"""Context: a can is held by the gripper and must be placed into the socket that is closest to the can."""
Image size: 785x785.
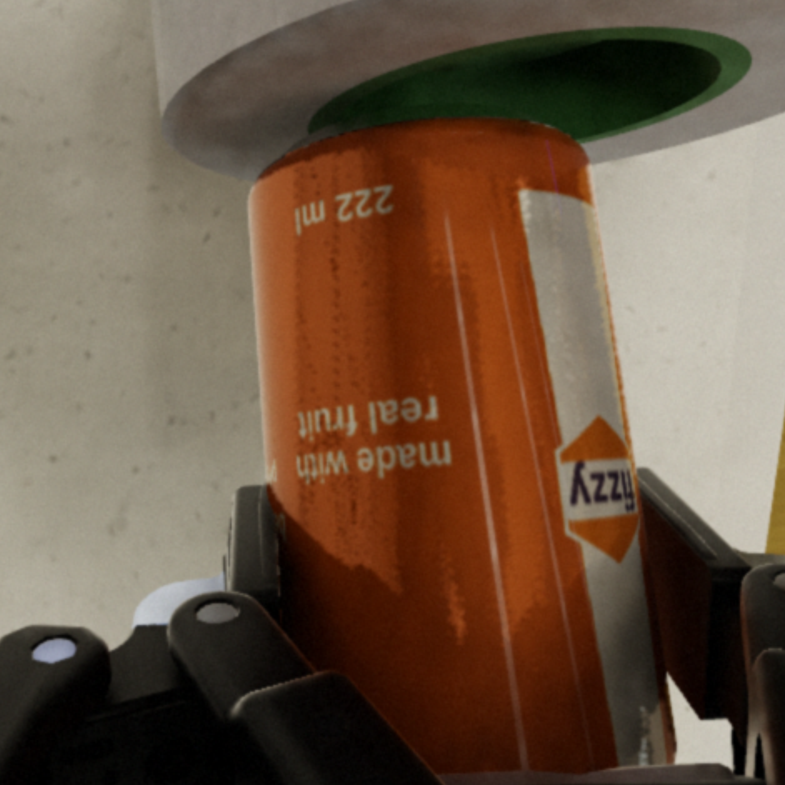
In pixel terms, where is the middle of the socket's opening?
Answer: [518, 109]
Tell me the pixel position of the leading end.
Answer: [412, 156]
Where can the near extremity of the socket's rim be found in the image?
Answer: [524, 47]
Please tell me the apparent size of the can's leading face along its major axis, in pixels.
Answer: 285 px
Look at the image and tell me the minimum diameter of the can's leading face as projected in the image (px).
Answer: 94 px
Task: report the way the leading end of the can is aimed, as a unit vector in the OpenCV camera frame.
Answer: [-0.07, -0.97, 0.21]
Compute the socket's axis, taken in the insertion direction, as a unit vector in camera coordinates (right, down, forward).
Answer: [-0.09, -0.99, 0.11]
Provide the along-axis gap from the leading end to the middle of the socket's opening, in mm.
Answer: 5.5 mm
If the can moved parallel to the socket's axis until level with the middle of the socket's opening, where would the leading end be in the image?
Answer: [408, 125]
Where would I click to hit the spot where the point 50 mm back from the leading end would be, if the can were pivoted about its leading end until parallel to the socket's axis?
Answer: [444, 448]
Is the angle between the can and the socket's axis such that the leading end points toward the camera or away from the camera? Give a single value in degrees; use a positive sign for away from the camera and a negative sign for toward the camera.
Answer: 6.2
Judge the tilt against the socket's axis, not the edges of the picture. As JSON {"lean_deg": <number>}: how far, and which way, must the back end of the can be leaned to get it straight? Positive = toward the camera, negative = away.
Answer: {"lean_deg": -6.2}
